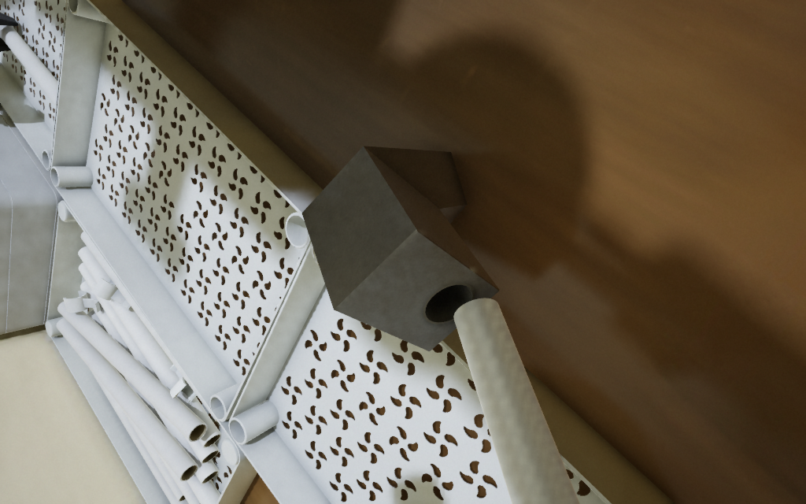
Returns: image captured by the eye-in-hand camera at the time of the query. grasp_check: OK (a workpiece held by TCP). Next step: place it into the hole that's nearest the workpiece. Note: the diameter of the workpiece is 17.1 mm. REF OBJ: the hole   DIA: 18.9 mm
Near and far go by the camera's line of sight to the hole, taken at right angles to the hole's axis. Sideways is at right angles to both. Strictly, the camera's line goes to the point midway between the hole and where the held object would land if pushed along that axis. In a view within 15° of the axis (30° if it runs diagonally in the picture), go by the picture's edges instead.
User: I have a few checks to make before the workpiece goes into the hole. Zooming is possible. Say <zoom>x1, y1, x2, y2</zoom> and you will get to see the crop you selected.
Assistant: <zoom>330, 200, 590, 460</zoom>
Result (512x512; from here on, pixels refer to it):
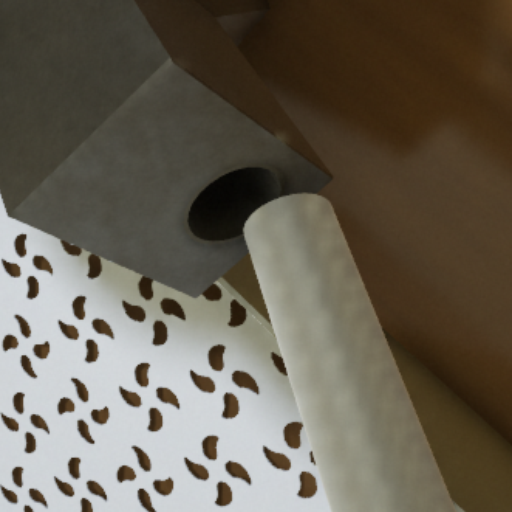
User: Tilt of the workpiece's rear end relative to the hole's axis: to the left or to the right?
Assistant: Left
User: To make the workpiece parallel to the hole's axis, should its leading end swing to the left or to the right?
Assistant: Left
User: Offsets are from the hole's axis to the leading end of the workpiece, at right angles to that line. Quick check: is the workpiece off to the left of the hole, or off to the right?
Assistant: It's off to the right.
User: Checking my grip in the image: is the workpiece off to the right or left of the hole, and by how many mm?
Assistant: Right, 6.8 mm
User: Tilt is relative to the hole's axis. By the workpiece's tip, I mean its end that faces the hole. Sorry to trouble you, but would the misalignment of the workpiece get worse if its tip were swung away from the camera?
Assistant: No
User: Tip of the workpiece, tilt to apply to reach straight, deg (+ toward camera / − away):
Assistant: -1.8°
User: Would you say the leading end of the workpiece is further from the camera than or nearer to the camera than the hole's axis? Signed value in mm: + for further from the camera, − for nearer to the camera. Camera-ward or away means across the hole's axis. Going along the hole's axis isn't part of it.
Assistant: 6.4
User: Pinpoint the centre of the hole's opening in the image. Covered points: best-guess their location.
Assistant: (234, 205)
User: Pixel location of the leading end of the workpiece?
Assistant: (288, 221)
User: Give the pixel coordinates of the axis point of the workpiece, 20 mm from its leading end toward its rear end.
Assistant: (322, 317)
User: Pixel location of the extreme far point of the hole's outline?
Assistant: (251, 229)
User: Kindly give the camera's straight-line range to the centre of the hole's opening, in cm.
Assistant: 16.1 cm
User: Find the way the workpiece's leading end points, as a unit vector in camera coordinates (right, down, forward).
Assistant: [-0.18, -0.73, 0.66]
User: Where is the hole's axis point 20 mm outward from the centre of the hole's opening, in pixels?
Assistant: (284, 288)
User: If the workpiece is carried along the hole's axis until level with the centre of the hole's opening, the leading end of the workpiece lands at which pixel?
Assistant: (276, 203)
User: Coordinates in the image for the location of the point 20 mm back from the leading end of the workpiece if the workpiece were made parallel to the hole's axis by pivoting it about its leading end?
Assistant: (342, 305)
